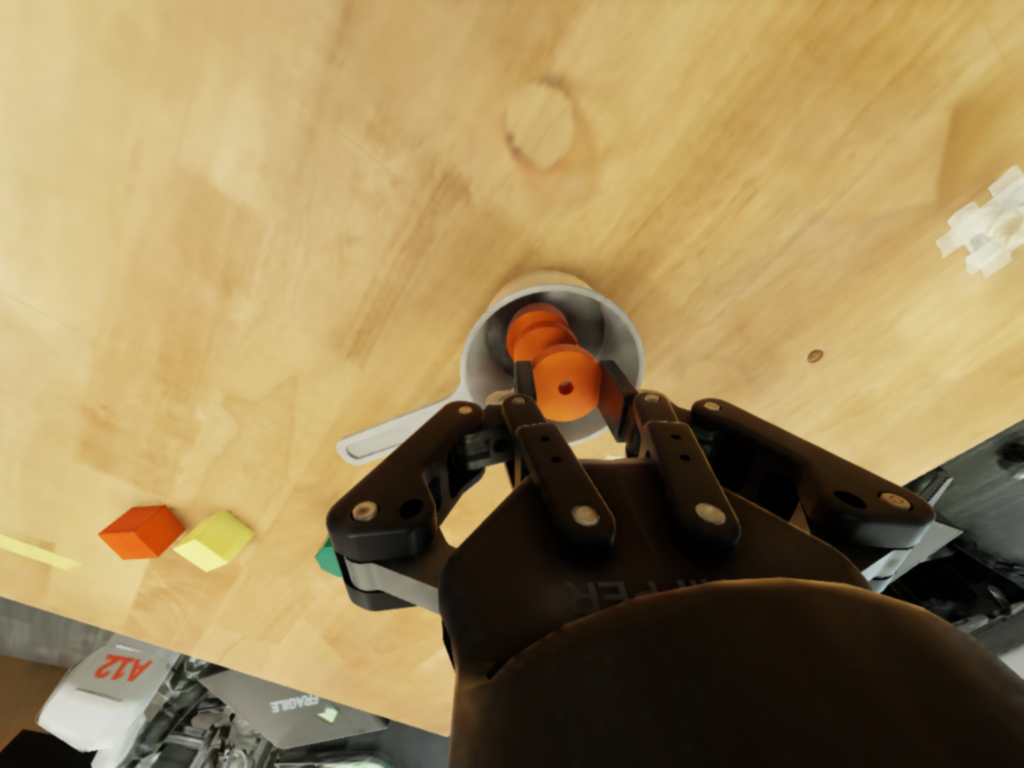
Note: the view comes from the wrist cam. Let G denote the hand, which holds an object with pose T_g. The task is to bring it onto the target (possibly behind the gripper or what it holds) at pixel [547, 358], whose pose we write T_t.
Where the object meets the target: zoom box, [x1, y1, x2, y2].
[490, 280, 650, 440]
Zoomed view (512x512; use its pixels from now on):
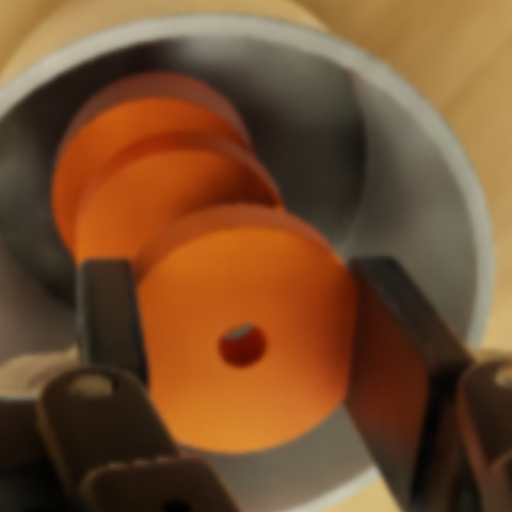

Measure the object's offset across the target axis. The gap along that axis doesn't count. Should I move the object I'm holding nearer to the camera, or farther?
I should move it nearer.
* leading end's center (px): (231, 317)
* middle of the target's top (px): (182, 252)
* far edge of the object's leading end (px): (249, 418)
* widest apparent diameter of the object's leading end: 240 px
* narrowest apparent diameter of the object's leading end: 213 px
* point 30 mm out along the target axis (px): (195, 337)
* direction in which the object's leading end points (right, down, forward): [-0.03, -0.43, 0.90]
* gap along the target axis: 22.0 mm
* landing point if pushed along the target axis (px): (219, 256)
